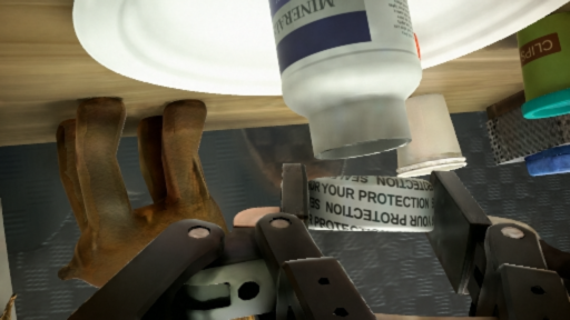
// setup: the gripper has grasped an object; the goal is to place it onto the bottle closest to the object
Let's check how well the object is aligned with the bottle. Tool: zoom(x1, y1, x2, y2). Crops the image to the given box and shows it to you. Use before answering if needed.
zoom(280, 110, 470, 300)
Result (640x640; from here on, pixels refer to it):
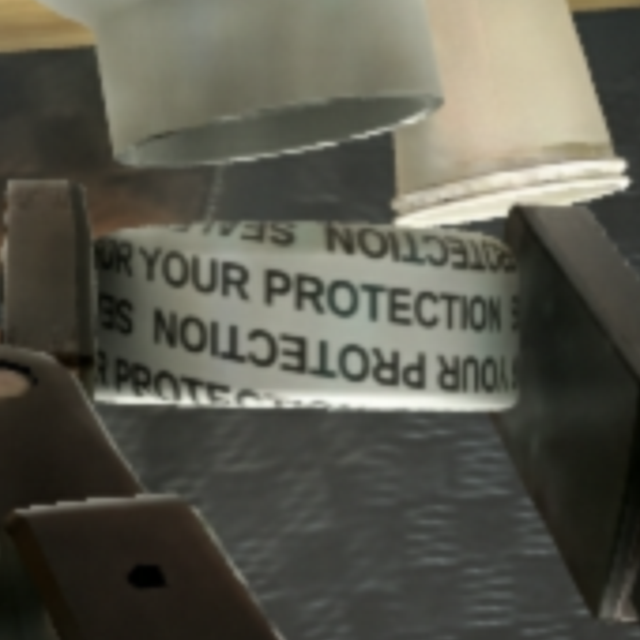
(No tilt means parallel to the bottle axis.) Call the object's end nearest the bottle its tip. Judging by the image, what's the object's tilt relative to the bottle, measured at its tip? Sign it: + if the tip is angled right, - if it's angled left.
10°
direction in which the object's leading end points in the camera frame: [0.02, -0.99, 0.12]
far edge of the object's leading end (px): (297, 254)
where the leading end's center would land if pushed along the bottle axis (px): (274, 124)
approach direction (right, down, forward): [-0.15, -0.98, 0.15]
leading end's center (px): (295, 239)
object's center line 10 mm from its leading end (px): (294, 347)
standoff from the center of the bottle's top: 11.0 mm
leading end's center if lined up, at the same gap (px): (297, 244)
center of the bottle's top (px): (278, 133)
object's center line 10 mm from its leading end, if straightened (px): (313, 346)
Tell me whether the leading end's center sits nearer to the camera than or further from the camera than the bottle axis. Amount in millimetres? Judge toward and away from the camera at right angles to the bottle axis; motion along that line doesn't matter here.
Can't tell exactly from this view: somewhere between 9.0 mm nearer and 2.0 mm further. I'd look again from closer, or from another side.
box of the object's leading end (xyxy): [84, 220, 511, 254]
